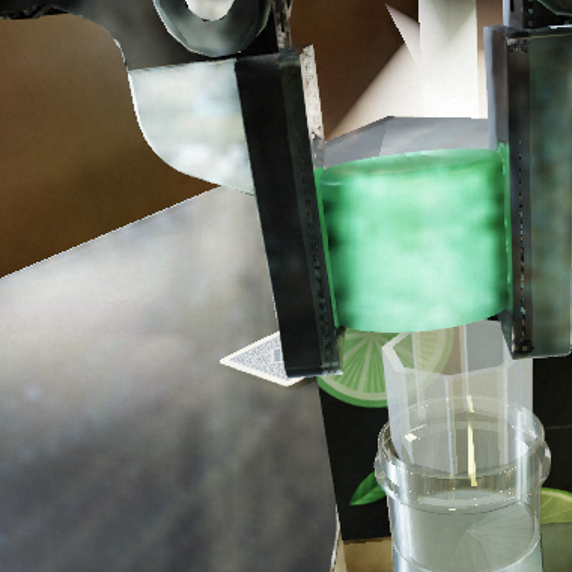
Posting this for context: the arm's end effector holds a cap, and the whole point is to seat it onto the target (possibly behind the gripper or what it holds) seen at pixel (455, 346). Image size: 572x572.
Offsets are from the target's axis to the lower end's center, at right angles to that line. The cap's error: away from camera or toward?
Away from the camera.

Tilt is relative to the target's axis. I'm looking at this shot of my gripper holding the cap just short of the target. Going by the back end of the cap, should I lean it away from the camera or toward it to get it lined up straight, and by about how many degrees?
Toward the camera, 7°

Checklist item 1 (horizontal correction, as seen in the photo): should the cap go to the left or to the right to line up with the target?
Right

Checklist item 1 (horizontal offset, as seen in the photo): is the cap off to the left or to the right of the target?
Left

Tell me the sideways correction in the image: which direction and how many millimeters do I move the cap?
Right, 4.2 mm
